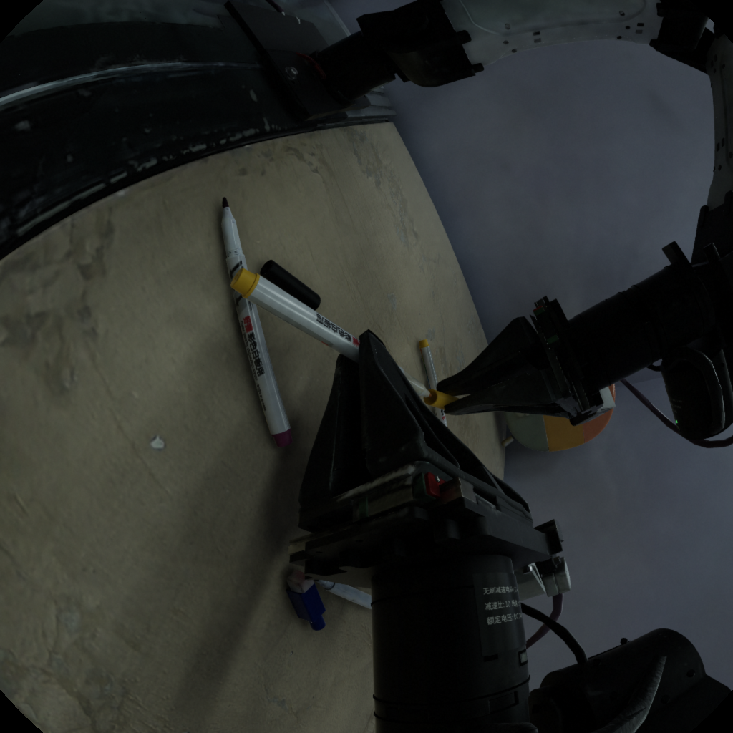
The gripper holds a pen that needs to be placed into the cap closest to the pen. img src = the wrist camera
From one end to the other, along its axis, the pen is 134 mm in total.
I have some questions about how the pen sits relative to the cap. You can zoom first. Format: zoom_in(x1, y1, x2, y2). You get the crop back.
zoom_in(390, 340, 490, 440)
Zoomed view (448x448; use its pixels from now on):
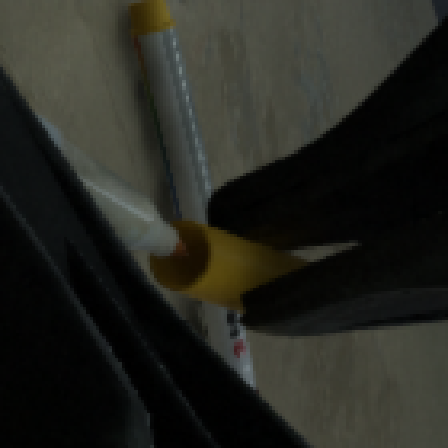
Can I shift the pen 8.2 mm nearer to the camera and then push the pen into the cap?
Not yet. That move goes the wrong way. Tilt the pen's tail end 8° toward the bottom of the picture and 8° nearer to the camera, pivoting on its leading end. Shift the pen 8.2 mm further from the camera. Then push it straight in.
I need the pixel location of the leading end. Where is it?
[183, 253]
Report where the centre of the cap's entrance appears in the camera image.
[180, 254]
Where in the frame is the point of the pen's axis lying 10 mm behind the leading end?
[142, 228]
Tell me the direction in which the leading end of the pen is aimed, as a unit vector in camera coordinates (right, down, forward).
[0.67, 0.40, 0.62]
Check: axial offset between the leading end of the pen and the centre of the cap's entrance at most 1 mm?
no
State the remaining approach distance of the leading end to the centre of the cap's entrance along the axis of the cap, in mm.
13.3 mm
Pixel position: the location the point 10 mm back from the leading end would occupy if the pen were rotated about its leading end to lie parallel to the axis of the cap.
[147, 241]
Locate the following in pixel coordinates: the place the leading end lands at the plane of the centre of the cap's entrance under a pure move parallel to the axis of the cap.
[227, 268]
